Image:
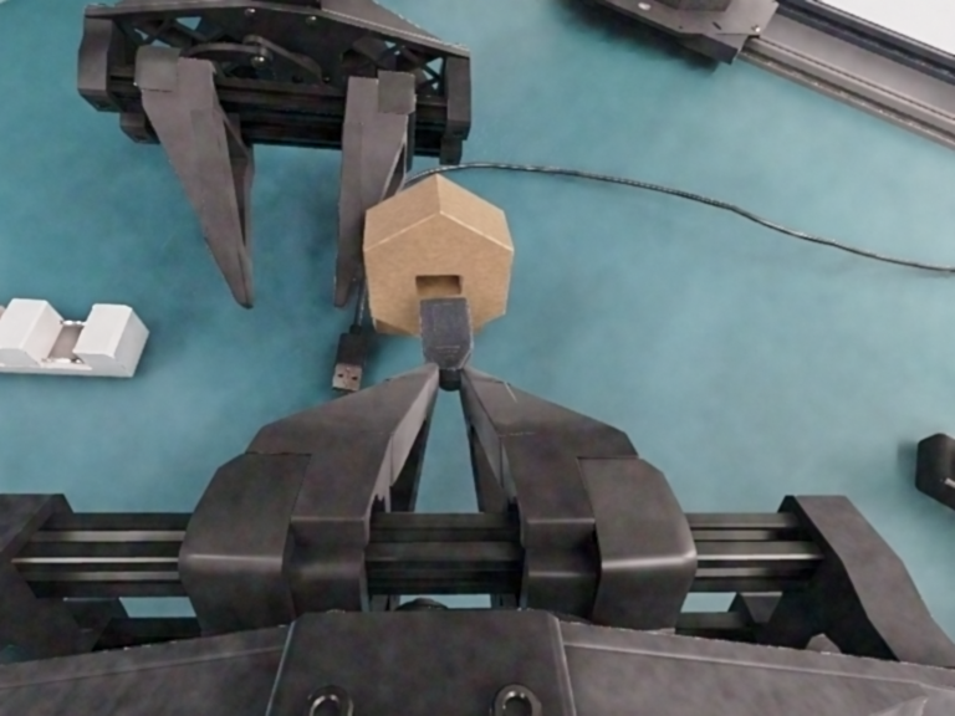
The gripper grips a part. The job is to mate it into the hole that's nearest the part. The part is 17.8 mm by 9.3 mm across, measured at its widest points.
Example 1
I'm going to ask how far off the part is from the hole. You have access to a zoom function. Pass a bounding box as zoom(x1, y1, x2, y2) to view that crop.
zoom(350, 210, 560, 420)
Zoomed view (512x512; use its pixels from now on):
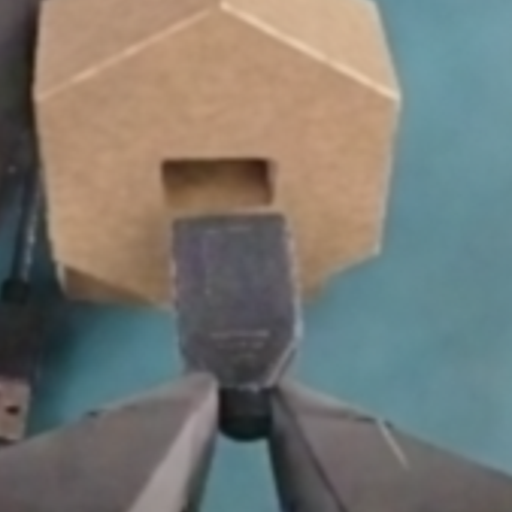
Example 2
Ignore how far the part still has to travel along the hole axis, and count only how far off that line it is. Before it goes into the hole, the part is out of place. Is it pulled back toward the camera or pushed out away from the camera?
Pulled back
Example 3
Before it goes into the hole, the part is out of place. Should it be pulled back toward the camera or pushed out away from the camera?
Pushed out
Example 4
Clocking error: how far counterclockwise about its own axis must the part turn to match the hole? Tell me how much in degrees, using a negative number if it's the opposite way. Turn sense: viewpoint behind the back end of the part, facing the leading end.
-1
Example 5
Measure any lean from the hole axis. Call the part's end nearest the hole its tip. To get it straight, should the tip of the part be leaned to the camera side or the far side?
Lean it 9° to the far side.
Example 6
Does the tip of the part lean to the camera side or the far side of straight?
It leans to the camera side, by 9°.
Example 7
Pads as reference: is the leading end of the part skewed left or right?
left
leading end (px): (229, 231)
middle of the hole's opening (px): (219, 183)
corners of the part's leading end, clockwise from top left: (169, 213), (288, 209), (285, 249), (172, 253)
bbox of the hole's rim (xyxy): [160, 157, 278, 209]
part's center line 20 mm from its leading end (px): (238, 340)
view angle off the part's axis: 50°
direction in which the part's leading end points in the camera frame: [-0.10, -0.82, 0.56]
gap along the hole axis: 15 mm
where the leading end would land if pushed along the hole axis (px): (223, 169)
